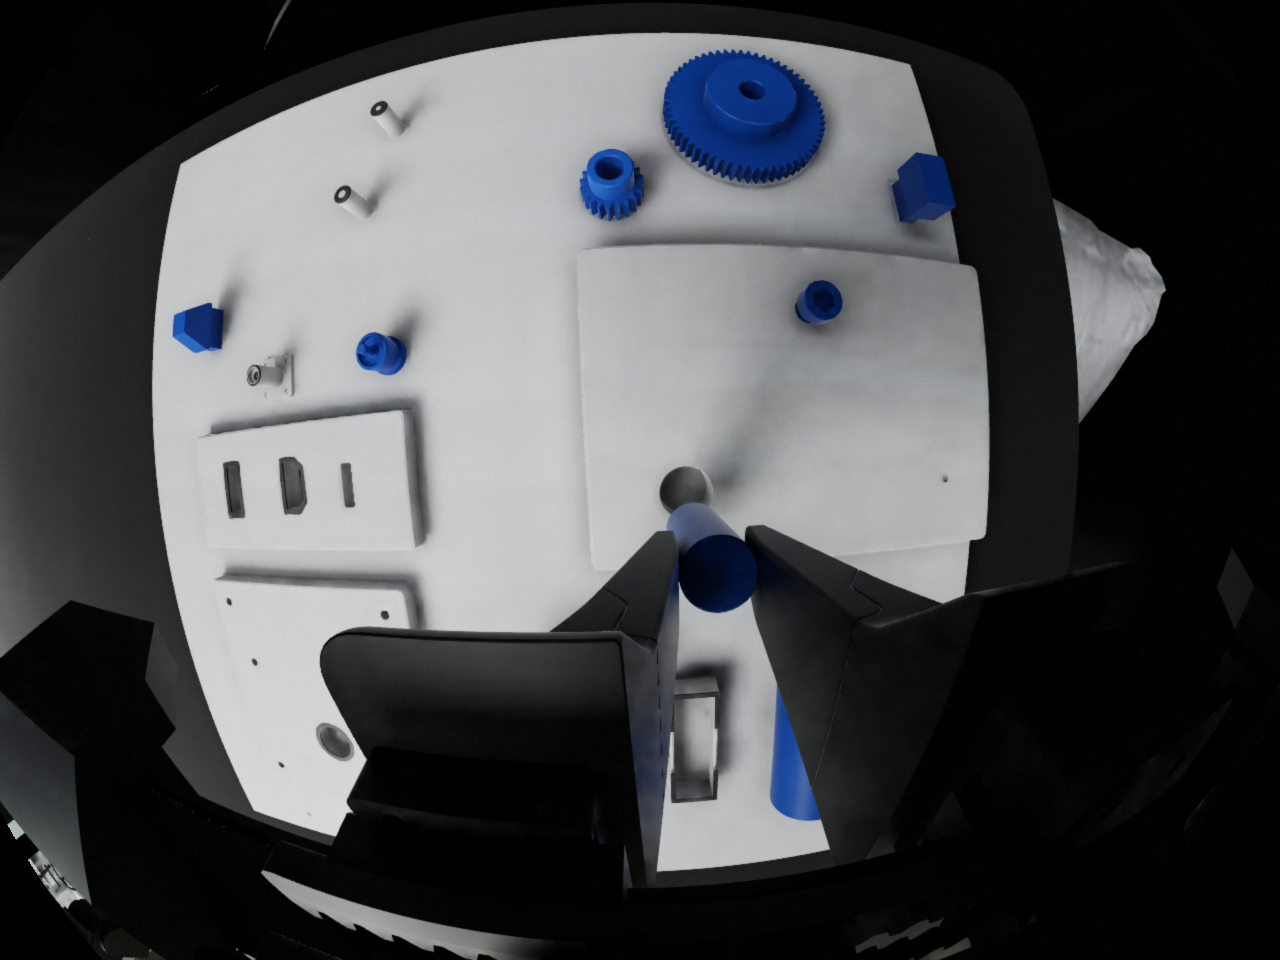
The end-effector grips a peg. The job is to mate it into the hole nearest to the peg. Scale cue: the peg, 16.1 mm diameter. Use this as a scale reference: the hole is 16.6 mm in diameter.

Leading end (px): (693, 529)
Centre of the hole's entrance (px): (686, 492)
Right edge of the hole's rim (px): (712, 492)
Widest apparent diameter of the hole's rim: 53 px
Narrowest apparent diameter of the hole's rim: 51 px
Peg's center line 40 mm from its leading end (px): (713, 563)
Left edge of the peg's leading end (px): (665, 529)
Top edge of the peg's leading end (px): (693, 502)
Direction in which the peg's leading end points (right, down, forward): [0.00, -0.08, 1.00]
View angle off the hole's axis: 9.5°
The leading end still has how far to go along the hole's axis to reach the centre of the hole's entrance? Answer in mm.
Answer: Can't tell exactly when looking along the axis: about 4 to 21 mm. A look from the side would help.
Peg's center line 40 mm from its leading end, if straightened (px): (713, 568)
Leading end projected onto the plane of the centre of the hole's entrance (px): (688, 520)
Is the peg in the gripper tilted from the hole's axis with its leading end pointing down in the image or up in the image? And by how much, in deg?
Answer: Down, 1.5°
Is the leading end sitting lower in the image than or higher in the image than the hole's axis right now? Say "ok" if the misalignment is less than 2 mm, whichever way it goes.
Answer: Lower
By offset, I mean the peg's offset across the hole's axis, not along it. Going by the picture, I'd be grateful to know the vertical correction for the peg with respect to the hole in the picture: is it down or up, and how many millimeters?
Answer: Up, 9.1 mm
